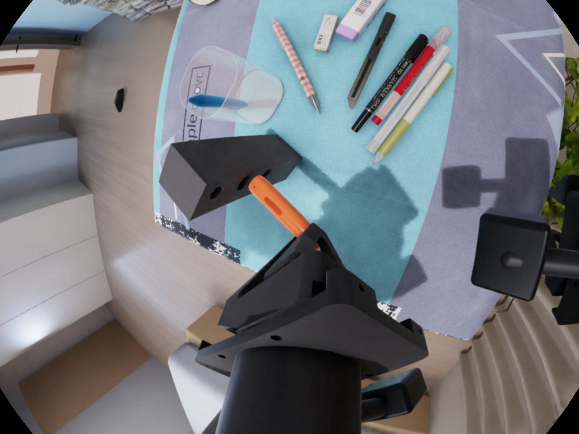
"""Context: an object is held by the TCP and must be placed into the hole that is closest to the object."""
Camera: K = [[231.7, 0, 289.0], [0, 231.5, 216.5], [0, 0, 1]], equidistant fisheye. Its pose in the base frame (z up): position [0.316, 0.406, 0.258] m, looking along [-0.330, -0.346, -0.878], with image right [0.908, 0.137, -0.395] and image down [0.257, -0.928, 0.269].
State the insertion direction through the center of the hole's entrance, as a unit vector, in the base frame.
[-0.85, 0.52, 0.00]
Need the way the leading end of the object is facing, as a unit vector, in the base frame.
[-0.87, 0.49, -0.07]
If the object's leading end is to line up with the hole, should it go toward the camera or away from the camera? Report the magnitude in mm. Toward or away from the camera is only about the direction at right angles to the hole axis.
Can't tell exactly from this view: probably between 1 mm away and 12 mm away. I'd look again from closer, or from another side.
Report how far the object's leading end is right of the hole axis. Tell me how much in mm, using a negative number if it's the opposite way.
6
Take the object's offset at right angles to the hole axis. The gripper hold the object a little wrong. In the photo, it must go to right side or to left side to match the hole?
Left side
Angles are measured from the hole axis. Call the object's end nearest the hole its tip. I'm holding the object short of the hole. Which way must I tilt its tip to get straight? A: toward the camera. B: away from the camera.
A
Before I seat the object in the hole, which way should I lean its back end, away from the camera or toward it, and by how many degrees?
Away from the camera, by 5 degrees.
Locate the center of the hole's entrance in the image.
(244,182)
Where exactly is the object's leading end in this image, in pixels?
(253,181)
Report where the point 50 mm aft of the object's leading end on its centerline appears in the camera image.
(298,225)
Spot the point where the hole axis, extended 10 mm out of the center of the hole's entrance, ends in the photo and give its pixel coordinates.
(252,191)
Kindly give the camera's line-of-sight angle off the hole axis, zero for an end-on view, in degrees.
70 deg
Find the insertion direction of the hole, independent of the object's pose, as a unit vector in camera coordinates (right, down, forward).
[-0.70, -0.70, 0.10]
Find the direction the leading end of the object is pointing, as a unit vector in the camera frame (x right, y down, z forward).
[-0.70, -0.69, 0.18]
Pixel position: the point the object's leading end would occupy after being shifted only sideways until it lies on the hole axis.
(249,187)
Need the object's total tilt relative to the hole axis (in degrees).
5 deg
